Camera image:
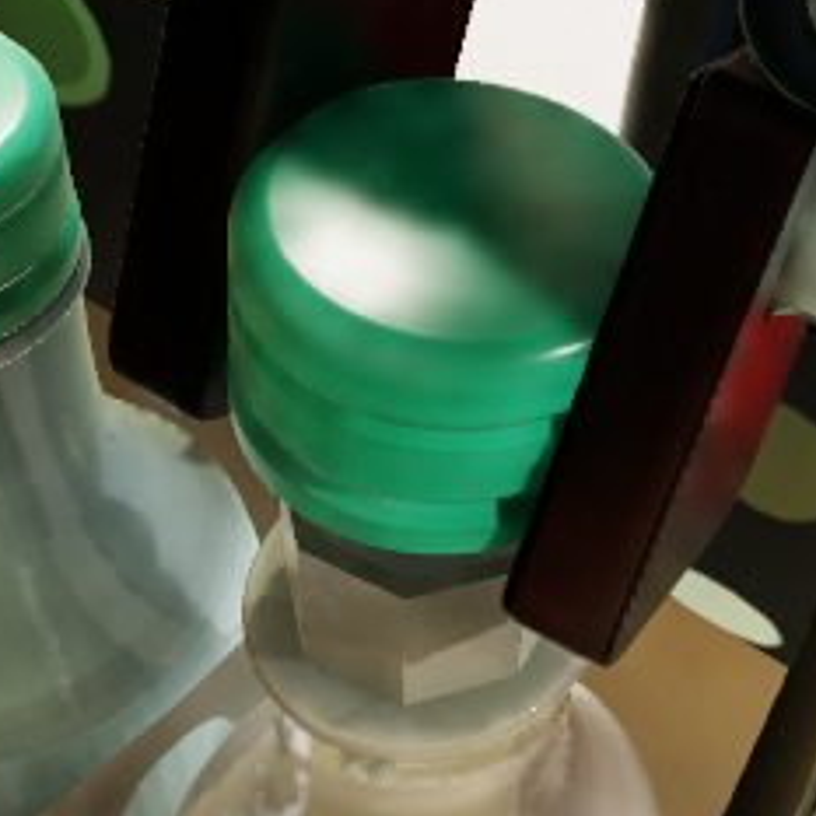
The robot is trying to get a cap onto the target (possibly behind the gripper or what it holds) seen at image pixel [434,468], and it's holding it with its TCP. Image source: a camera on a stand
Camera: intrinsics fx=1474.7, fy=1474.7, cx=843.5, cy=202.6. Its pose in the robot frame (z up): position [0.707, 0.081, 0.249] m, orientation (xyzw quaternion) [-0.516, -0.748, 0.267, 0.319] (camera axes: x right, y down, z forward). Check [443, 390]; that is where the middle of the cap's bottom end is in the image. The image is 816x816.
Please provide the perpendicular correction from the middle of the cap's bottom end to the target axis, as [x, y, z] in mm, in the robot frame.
[0.0, -0.5, 0.0]
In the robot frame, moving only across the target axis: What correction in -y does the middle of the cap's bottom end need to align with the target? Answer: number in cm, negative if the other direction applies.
0.0
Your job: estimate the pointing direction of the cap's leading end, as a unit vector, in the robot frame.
[0.02, -0.05, -1.00]
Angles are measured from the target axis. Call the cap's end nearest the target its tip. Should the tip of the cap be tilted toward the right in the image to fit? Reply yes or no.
yes
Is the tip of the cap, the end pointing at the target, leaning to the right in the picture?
No
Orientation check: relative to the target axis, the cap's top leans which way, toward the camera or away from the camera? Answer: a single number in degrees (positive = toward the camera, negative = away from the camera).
0
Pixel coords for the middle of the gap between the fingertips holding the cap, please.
[430, 448]
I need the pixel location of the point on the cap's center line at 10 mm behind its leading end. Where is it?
[456, 282]
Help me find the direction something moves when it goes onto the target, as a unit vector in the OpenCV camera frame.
[-0.20, 0.73, 0.65]
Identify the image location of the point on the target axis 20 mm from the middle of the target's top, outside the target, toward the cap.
[441, 262]
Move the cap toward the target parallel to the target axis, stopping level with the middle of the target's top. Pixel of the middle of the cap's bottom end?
[440, 470]
